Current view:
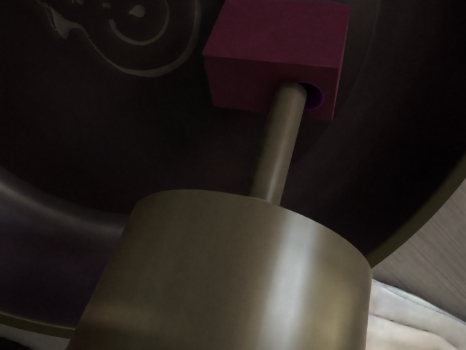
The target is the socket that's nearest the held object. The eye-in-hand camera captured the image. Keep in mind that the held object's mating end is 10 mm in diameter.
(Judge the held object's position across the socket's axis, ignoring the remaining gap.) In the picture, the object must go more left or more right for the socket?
More right

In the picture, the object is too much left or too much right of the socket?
Too much left

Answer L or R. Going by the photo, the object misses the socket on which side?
L
